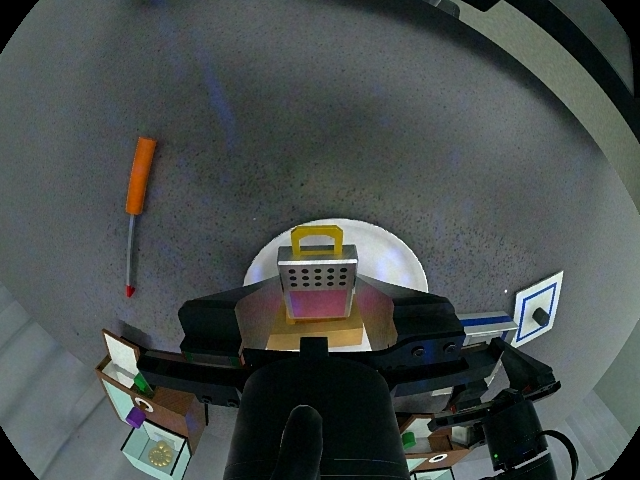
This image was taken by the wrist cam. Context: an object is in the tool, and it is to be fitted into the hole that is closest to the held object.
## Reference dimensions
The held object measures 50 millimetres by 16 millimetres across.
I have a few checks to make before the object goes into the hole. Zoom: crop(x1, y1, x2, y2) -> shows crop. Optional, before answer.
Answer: crop(240, 220, 380, 360)
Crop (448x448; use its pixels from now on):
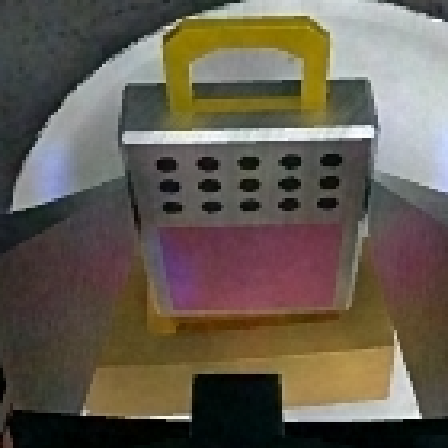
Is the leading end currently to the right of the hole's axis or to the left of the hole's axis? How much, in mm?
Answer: 2.8 mm right
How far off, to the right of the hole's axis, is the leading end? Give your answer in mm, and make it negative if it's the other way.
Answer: 2.8
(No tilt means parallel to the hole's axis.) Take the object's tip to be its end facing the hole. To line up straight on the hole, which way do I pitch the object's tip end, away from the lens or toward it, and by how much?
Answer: Away from the lens, 6°
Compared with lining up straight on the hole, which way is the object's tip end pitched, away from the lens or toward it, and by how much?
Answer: Toward the lens, 6°
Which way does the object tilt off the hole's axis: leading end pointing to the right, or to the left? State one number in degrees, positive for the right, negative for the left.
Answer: -8
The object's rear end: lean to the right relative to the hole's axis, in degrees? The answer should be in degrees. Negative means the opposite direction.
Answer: 8
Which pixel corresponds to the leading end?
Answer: (252, 290)
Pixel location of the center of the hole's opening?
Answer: (243, 298)
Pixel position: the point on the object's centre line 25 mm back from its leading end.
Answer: (250, 236)
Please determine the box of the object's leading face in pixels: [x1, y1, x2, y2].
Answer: [155, 261, 351, 318]
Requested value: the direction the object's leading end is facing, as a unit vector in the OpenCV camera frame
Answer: [0.01, 0.72, 0.69]
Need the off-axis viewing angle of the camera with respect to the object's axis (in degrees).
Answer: 30
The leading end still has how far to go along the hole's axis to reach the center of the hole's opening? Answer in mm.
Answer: 4.9 mm
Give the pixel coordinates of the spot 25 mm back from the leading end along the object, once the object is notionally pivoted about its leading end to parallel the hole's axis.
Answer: (239, 249)
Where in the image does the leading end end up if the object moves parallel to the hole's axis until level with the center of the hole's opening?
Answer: (254, 297)
